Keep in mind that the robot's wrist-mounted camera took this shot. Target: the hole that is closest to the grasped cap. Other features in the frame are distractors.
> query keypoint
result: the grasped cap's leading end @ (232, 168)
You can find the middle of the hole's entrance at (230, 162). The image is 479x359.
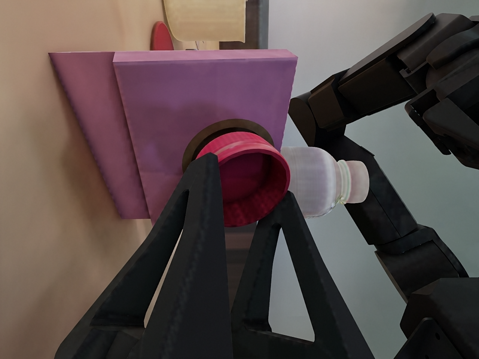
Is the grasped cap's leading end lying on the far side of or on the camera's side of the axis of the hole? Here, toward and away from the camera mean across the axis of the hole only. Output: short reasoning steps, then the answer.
Leading end at (232, 168), hole at (230, 162)
Gap along the axis ≈ 18.0 mm
Pushed straight in, it lands at (223, 147)
Its miss has a component of 15.5 px towards the camera
Scale that way ≈ 1.5 px/mm
Offset = 15.5 / 1.5 = 10.3 mm
=> camera's side
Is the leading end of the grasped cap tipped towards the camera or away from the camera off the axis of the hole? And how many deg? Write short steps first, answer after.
Leading end at (232, 168)
10 mm back along its center line: (239, 181)
If it were straight, that would be at (238, 182)
The difference has a component of 0.6 px towards the camera
At about 1.64 px/mm, that's 0.6 / 1.64 = 0.4 mm
Its tail end leans asin(0.4 / 10) = 2° that way, so its leading end points away from the camera
=> 2° away
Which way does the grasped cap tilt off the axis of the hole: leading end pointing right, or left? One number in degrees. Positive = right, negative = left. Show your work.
Leading end at (232, 168)
10 mm back along its center line: (239, 181)
If it were straight, that would be at (238, 182)
The difference has a component of 1.8 px right
At about 2.28 px/mm, that's 1.8 / 2.28 = 0.8 mm
Its tail end leans asin(0.8 / 10) = 5° that way, so its leading end points left
=> -5
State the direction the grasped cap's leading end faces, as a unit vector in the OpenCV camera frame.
[-0.33, -0.58, 0.75]
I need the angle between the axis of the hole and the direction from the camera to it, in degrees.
39
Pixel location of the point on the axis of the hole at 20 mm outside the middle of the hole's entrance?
(240, 185)
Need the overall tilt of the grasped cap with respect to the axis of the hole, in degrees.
5
